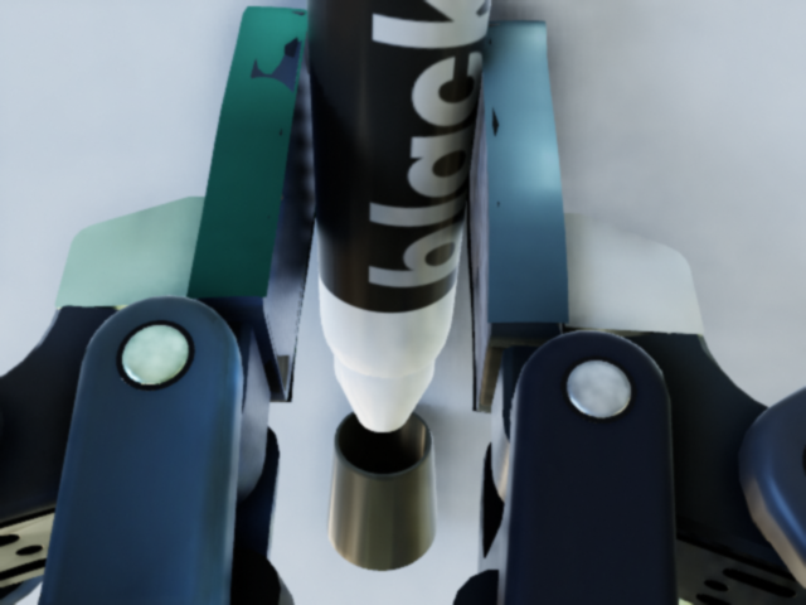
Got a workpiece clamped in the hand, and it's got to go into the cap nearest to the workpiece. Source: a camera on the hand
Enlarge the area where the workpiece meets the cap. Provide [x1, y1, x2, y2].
[170, 90, 610, 530]
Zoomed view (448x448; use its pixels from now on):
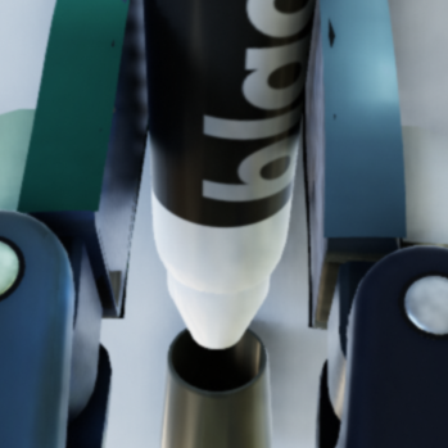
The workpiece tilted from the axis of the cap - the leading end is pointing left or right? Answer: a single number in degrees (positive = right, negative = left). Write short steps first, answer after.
Leading end at (216, 328)
30 mm back along its center line: (222, 171)
If it were straight, that would be at (218, 163)
The difference has a component of 3.9 px right
At about 7.89 px/mm, that's 3.9 / 7.89 = 0.5 mm
Its tail end leans asin(0.5 / 30) = 1° that way, so its leading end points left
Answer: -1
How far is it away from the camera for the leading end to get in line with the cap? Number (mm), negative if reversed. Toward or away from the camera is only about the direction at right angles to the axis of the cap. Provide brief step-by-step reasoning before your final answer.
Leading end at (216, 328), cap at (217, 355)
Gap along the axis ≈ 8.5 mm
Pushed straight in, it lands at (216, 366)
Its miss has a component of 10.6 px toward the camera
Scale that way ≈ 4.81 px/mm
Offset = 10.6 / 4.81 = 2.2 mm
Answer: +2.2
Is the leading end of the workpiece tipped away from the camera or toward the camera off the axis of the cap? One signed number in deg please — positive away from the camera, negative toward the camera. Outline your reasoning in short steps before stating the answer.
If it were straight, the workpiece would be seen about 44° from end-on
It's seen about 41° from end-on
Its tail end leans 44 - 41 = 3° toward the camera, so its leading end points away from the camera
Answer: +3
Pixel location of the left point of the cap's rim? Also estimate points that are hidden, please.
(171, 355)
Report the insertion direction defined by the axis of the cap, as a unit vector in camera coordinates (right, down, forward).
[-0.02, 0.78, 0.62]
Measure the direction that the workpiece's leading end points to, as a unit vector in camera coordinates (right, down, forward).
[-0.04, 0.75, 0.66]
